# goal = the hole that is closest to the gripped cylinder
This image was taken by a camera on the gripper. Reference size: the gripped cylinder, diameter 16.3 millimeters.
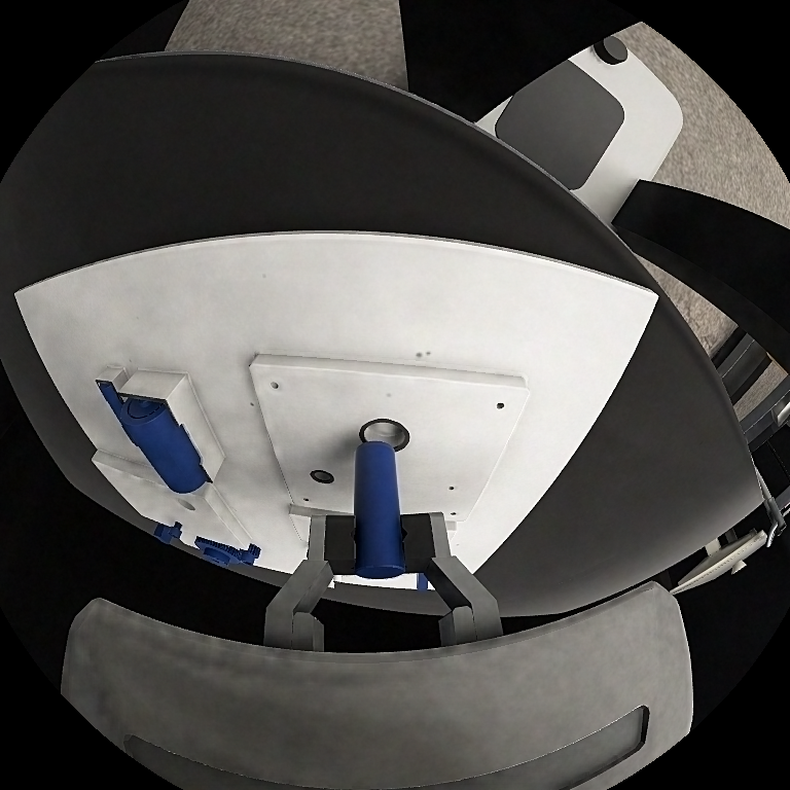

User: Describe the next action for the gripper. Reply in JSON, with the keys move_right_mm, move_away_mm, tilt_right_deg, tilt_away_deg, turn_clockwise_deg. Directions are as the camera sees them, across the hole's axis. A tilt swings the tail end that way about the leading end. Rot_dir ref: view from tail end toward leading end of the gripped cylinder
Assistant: {"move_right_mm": 3.2, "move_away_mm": 1.6, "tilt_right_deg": -7, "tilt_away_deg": 0, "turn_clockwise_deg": 0}
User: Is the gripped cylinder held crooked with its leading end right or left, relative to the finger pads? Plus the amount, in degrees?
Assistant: 0 deg
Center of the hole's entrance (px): [384, 436]
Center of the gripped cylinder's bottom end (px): [374, 452]
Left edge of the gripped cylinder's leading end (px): [354, 452]
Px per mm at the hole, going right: 2.3
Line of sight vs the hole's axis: 49 deg
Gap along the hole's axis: 11 mm
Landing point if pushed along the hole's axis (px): [377, 433]
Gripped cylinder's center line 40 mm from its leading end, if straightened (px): [362, 544]
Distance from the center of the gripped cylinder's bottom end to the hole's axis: 4 mm
